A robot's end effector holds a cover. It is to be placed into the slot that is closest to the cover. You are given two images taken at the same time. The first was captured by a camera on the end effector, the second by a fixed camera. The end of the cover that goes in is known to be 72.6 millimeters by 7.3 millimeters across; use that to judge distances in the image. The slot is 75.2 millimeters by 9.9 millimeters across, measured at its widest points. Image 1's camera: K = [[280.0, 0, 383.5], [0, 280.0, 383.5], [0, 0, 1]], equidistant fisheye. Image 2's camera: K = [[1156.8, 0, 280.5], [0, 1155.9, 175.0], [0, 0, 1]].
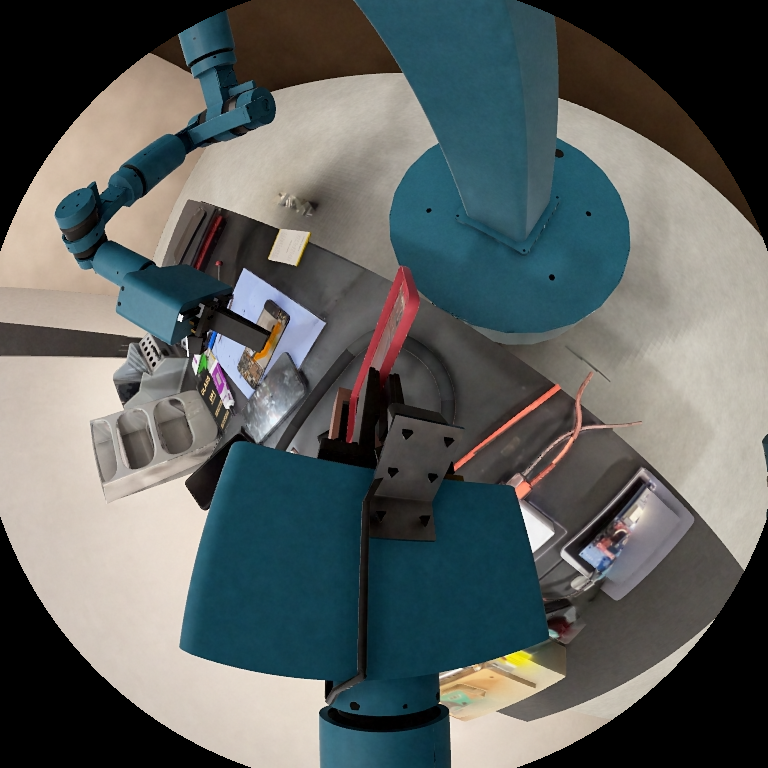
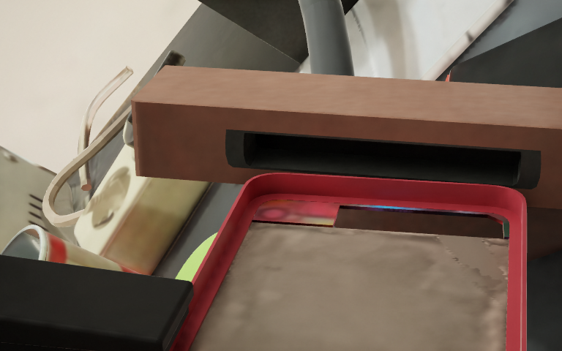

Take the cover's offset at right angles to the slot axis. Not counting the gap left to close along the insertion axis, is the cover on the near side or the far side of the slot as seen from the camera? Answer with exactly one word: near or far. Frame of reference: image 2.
far
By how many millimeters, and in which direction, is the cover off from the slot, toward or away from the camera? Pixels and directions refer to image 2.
3 mm away from the camera
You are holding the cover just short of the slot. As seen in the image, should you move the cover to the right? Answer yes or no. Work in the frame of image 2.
No
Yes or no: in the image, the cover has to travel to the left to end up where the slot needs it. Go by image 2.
Yes
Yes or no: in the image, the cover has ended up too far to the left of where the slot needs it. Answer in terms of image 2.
No
